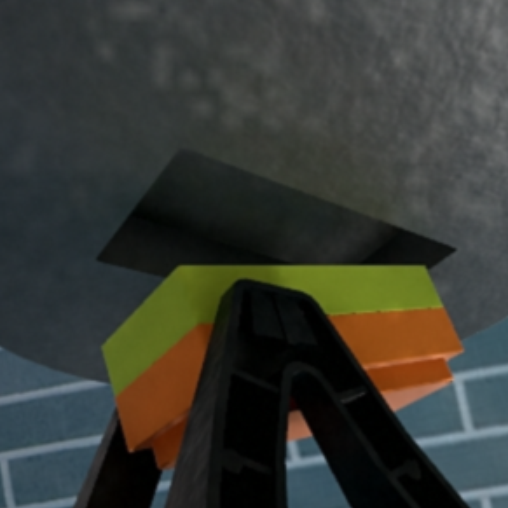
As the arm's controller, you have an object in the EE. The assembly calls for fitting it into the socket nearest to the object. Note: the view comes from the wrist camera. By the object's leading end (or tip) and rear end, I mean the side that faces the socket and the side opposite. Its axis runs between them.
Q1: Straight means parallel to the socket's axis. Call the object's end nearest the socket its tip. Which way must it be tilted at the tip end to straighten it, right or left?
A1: right
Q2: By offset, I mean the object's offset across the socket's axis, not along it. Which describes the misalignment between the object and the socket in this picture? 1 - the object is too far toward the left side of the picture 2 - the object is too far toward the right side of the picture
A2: 1
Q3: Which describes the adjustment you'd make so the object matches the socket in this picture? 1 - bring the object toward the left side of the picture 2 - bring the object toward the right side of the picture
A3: 2
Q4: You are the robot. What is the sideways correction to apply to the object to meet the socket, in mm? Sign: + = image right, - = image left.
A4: +3.4 mm
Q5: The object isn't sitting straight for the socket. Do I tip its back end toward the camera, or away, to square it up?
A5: Toward
